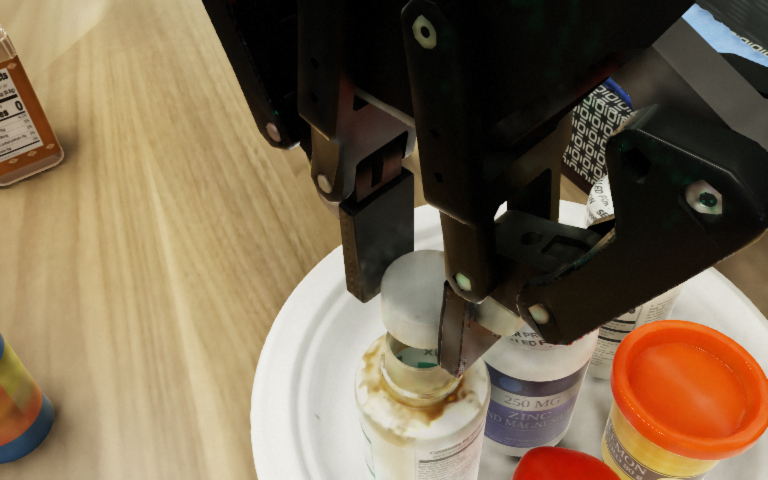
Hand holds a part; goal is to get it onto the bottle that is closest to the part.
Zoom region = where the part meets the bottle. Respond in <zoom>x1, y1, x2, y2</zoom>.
<zoom>360, 230, 510, 380</zoom>
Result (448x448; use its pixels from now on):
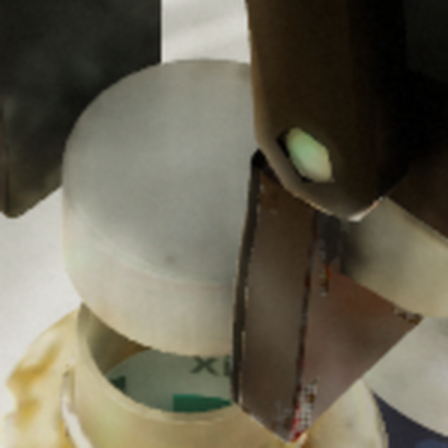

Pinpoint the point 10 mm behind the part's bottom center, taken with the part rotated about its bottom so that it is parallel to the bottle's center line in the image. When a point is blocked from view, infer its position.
[206, 170]

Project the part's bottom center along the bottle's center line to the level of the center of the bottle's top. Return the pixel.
[202, 299]

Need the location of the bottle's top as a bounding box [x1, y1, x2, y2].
[75, 241, 296, 423]

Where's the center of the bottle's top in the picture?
[185, 328]

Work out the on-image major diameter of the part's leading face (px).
287 px

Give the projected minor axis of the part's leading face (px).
229 px

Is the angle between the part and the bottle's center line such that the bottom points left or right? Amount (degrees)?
0°

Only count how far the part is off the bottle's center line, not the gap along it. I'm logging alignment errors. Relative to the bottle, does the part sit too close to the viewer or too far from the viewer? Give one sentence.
It sits too far from the viewer.

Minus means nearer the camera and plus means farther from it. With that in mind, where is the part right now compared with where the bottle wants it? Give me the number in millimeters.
+3 mm

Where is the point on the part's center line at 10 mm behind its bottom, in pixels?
[206, 171]

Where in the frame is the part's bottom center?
[204, 238]

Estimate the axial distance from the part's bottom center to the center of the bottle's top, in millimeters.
10 mm
